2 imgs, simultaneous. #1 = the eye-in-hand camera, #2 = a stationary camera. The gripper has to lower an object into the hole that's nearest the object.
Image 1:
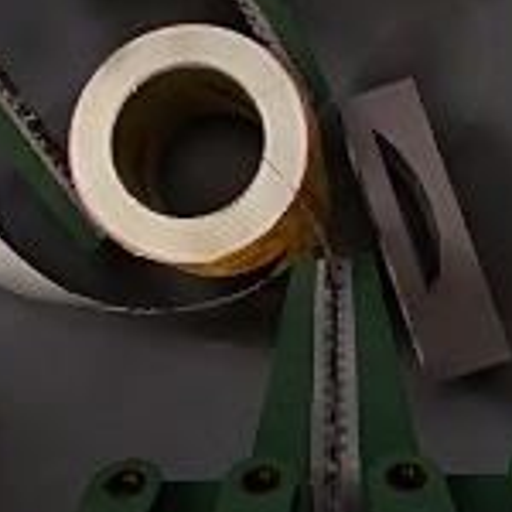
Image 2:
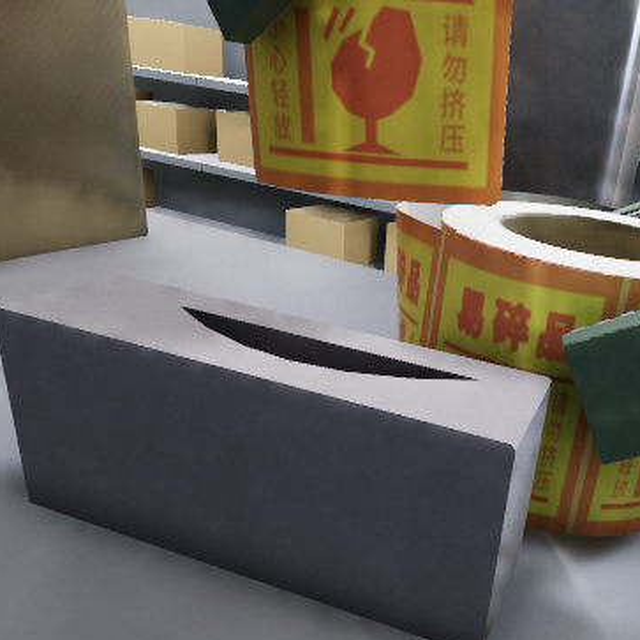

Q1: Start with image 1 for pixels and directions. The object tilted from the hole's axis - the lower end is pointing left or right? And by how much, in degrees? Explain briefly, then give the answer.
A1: Lower end at [320, 260]
50 mm back along its center line: [311, 261]
If it were straight, that would be at [305, 242]
The difference has a component of 5.3 px right
At about 4.8 px/mm, that's 5.3 / 4.8 = 1.1 mm
Its upper end leans asin(1.1 / 50) = 1° that way, so its lower end points left
Answer: Left, 1 degree
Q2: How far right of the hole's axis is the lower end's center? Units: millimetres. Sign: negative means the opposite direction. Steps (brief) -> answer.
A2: Lower end at [320, 260], hole at [416, 209]
Gap along the axis ≈ 19.4 mm
Pushed straight in, it lands at [324, 266]
Its miss has a component of 93.1 px left
Scale that way ≈ 3.56 px/mm
Offset = 93.1 / 3.56 = 26.2 mm
Answer: -26.2
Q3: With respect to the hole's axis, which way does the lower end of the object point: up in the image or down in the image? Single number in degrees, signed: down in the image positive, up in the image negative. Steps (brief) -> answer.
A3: Lower end at [320, 260]
50 mm back along its center line: [311, 261]
If it were straight, that would be at [305, 242]
The difference has a component of 18.5 px down in the image
At about 4.81 px/mm, that's 18.5 / 4.81 = 3.8 mm
Its upper end leans asin(3.8 / 50) = 4° that way, so its lower end points up in the image
Answer: -4
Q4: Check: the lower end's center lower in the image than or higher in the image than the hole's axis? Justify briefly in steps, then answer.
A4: Lower end at [320, 260], hole at [416, 209]
Gap along the axis ≈ 19.4 mm
Pushed straight in, it lands at [324, 266]
Its miss has a component of 56.0 px down in the image
Scale that way ≈ 3.54 px/mm
Offset = 56.0 / 3.54 = 15.8 mm
Answer: Lower
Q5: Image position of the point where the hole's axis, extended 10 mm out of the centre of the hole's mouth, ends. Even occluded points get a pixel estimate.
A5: [418, 204]
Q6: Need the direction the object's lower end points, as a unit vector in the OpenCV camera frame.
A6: [0.07, 0.08, 0.99]
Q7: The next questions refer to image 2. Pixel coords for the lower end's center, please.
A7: [362, 195]
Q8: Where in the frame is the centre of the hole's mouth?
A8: [306, 350]
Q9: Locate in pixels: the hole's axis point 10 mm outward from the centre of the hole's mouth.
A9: [307, 288]
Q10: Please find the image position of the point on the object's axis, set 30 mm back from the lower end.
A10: [358, 16]
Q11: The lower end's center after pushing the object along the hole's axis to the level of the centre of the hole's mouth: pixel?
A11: [358, 293]
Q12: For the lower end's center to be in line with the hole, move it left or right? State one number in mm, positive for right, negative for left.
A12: -8.4
